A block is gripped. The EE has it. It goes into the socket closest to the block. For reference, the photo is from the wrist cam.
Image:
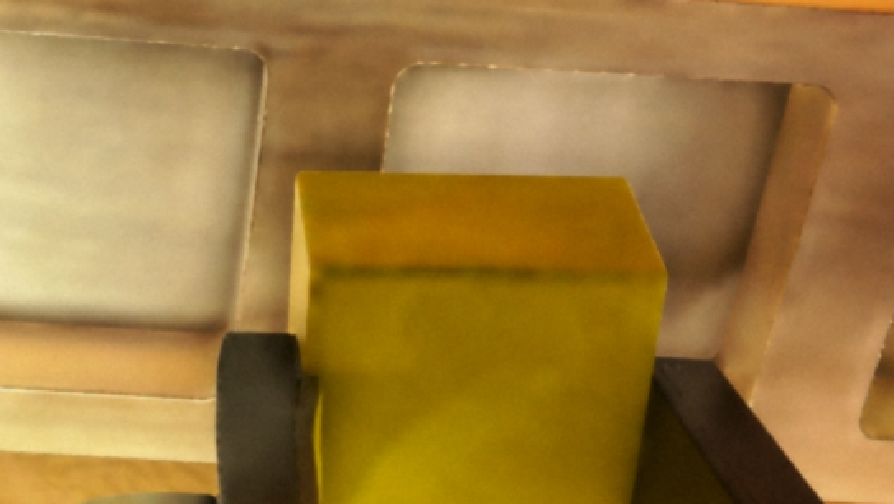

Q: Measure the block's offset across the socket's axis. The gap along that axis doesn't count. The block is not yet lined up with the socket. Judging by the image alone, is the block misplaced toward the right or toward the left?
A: Toward the left
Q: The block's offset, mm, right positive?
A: -13.5 mm
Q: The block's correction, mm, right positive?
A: 13.5 mm
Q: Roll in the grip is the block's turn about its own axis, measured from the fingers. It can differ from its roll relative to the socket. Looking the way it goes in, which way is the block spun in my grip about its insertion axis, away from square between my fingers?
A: Counterclockwise
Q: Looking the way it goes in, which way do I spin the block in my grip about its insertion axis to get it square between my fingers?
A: Clockwise
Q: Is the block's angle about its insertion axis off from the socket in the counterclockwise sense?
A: Yes.
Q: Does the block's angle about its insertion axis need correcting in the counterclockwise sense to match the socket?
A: No.
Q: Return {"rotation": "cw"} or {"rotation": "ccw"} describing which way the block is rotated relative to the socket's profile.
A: {"rotation": "ccw"}
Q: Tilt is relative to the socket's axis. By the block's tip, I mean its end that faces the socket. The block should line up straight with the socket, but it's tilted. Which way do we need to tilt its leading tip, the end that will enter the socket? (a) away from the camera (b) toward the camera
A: b
